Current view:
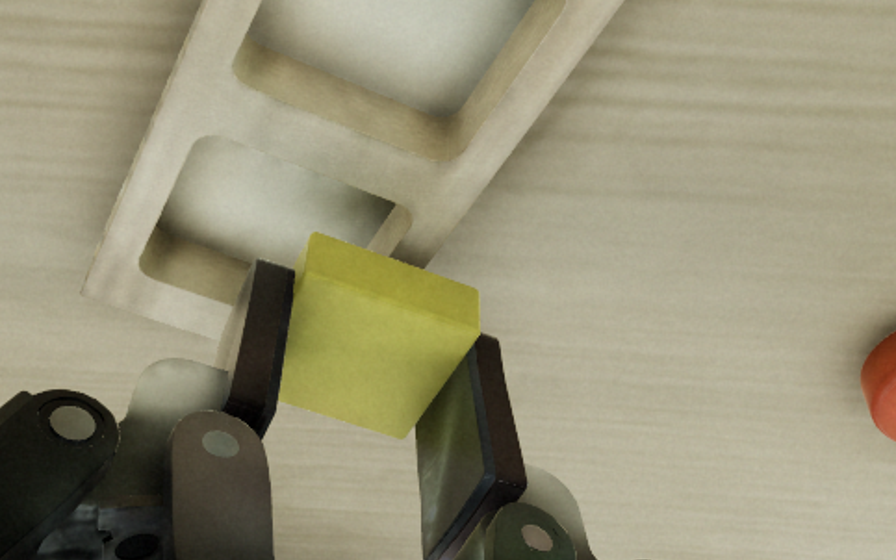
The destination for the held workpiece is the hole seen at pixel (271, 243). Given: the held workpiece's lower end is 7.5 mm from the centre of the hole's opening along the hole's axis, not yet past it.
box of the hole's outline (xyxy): [132, 128, 421, 339]
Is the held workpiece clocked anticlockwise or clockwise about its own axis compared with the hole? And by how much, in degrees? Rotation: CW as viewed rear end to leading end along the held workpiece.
anticlockwise, 2°
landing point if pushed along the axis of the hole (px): (366, 284)
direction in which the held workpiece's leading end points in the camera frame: [0.03, -0.58, 0.81]
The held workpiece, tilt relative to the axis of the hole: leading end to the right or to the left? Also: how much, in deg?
right, 1°
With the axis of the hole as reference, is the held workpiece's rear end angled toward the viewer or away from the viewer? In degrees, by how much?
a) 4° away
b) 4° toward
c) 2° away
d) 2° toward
b
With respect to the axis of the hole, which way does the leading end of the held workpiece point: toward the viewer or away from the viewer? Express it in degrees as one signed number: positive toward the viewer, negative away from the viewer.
-4
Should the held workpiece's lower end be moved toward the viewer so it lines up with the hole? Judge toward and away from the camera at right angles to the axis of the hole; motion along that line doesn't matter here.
yes
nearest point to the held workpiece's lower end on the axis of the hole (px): (265, 275)
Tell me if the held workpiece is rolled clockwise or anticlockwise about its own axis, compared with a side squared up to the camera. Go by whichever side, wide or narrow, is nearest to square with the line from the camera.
clockwise
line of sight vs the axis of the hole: 47°
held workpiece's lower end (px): (362, 316)
